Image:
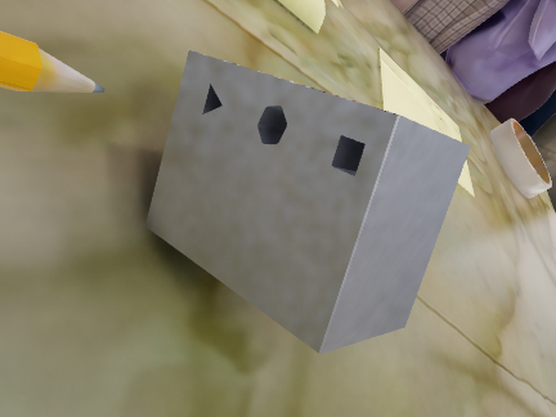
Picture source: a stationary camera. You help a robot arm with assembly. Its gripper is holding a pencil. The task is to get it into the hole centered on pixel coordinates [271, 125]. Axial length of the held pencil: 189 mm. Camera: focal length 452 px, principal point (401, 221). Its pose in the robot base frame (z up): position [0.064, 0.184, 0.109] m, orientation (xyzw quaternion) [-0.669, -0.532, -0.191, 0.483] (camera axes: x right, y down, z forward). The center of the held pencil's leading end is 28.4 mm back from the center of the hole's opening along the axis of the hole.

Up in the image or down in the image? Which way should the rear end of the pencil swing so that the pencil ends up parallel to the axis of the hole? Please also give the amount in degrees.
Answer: Down, 2°
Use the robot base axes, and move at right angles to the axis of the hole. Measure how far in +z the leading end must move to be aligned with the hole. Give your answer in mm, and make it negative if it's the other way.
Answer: 8.4
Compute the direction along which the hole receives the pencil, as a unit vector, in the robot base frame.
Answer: [0.00, 1.00, 0.00]
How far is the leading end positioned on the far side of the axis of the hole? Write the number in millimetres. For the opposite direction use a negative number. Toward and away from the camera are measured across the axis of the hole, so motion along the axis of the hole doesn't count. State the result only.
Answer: 9.8
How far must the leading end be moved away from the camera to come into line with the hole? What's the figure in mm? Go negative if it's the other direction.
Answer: -9.8
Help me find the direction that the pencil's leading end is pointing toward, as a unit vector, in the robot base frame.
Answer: [-0.06, 0.99, -0.13]
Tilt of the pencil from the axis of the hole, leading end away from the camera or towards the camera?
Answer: Away
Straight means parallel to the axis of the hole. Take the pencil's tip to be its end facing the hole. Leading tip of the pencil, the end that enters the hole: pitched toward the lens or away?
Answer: Away
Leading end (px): (103, 90)
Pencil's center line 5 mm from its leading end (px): (72, 81)
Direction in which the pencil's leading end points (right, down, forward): [0.40, 0.03, 0.91]
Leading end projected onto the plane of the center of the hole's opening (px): (241, 125)
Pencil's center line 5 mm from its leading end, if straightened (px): (69, 81)
